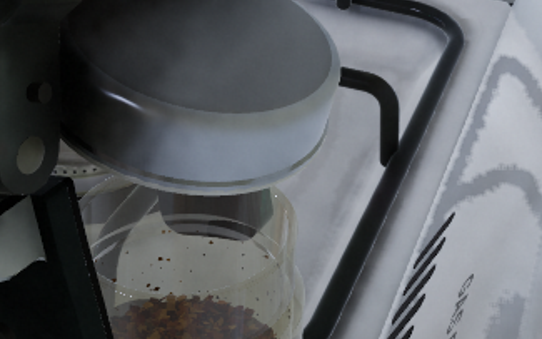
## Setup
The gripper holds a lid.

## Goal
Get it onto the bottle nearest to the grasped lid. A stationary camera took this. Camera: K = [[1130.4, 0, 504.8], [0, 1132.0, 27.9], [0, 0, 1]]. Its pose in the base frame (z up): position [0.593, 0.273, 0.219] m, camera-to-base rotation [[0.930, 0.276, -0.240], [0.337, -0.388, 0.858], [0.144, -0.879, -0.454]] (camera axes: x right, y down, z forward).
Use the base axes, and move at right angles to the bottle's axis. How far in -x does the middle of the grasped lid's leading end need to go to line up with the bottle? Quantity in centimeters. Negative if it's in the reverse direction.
0.01
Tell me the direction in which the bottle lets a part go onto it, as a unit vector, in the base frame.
[0.00, 0.00, -1.00]
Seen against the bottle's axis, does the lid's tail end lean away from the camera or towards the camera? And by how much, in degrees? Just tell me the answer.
5.1° towards
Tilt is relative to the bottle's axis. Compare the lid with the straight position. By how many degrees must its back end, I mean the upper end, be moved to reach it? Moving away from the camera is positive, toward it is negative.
+5.1°
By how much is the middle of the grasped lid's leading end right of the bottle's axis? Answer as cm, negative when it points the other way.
0.01
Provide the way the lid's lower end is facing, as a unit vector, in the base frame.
[-0.19, -0.02, -0.98]
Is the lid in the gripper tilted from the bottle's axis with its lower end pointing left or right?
Left
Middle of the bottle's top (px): (184, 224)
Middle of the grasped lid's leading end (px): (187, 101)
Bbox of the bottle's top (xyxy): [62, 159, 299, 301]
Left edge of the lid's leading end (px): (36, 81)
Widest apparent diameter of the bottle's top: 236 px
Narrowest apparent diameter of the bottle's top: 142 px
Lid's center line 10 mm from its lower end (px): (200, 52)
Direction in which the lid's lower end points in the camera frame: [-0.33, 0.82, 0.47]
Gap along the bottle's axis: 2.48 cm
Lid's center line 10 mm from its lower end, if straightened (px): (188, 48)
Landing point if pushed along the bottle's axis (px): (185, 224)
